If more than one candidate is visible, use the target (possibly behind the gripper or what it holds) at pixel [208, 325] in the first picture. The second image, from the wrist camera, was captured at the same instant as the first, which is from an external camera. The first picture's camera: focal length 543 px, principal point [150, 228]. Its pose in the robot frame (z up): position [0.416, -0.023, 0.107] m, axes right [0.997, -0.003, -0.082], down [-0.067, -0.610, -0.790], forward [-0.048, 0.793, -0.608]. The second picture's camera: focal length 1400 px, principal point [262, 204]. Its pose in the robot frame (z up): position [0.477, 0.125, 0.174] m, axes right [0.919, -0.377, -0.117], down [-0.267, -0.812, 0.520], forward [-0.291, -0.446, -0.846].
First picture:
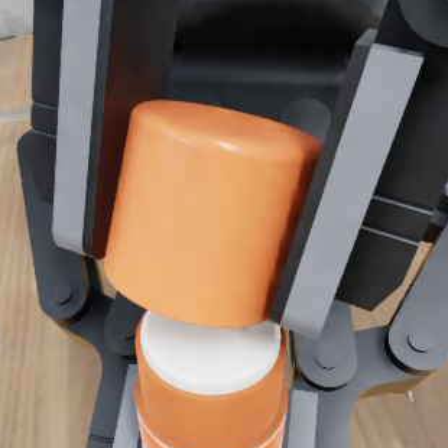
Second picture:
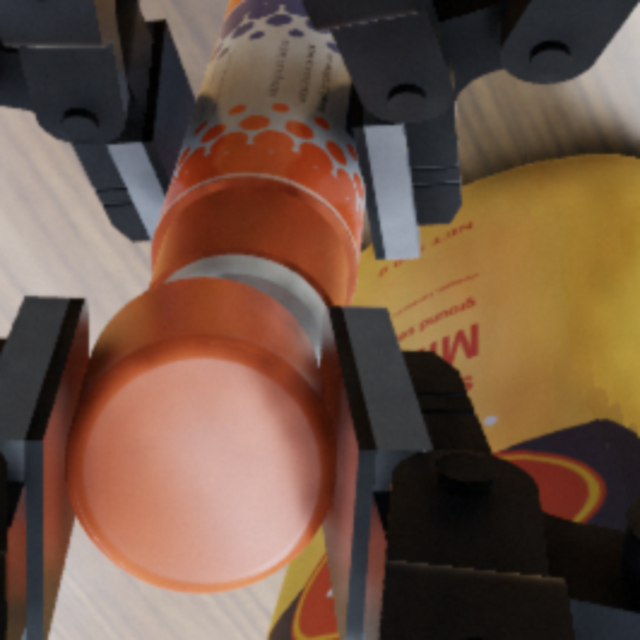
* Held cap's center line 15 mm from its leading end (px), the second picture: [202, 437]
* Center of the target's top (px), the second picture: [236, 344]

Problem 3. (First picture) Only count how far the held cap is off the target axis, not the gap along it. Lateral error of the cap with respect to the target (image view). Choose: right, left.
Left

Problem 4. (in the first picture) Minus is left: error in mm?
-2 mm

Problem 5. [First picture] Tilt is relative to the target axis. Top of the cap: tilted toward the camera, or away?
Away

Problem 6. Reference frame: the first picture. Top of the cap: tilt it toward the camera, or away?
Toward
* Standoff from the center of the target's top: 9 mm
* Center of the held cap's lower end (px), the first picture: [191, 278]
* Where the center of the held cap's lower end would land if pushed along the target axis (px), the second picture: [215, 342]

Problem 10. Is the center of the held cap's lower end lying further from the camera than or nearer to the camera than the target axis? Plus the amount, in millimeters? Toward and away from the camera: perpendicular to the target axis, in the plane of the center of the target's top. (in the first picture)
1 mm further

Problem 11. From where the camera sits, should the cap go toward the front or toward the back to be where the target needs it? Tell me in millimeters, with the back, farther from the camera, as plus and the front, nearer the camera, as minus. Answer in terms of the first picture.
-1 mm
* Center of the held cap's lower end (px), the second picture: [203, 391]

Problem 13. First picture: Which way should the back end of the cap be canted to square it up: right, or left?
It should be canted left.

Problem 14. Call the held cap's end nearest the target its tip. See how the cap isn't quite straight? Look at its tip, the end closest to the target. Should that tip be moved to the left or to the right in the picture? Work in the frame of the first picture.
Right
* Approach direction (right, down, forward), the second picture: [0.12, -0.52, 0.85]
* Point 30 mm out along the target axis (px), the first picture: [204, 167]
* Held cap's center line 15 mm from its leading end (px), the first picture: [214, 187]
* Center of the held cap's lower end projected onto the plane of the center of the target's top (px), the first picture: [193, 321]

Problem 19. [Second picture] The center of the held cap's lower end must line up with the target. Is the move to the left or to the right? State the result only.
Right

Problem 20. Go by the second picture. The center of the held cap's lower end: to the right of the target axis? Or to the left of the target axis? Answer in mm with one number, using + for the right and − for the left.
-3
